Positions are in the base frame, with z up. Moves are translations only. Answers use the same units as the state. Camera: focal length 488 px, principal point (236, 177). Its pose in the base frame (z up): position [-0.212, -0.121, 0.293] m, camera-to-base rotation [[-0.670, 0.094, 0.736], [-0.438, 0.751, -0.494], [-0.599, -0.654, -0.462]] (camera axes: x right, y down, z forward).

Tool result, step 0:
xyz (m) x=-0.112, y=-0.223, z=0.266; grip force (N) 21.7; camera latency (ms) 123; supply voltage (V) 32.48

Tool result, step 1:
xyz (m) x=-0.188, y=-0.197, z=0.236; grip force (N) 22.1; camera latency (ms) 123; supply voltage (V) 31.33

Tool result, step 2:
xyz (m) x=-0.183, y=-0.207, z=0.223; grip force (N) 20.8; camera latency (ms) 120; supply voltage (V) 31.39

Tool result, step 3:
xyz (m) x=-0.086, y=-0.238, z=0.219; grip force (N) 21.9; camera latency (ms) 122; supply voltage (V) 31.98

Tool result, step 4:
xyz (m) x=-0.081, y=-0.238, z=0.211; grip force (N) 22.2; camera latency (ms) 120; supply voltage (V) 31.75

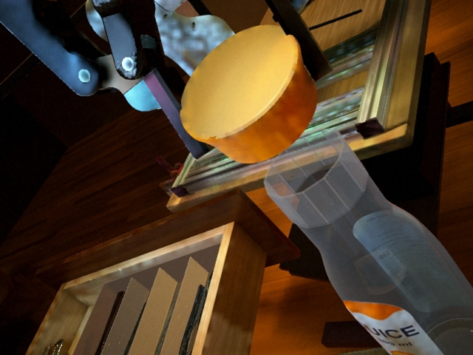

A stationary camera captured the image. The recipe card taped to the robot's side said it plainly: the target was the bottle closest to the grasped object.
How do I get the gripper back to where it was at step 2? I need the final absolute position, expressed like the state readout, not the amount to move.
x=-0.183, y=-0.207, z=0.223
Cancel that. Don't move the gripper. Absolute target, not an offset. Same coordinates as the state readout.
x=-0.081, y=-0.238, z=0.211
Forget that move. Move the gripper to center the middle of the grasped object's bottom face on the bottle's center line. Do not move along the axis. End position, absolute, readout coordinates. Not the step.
x=-0.078, y=-0.240, z=0.211
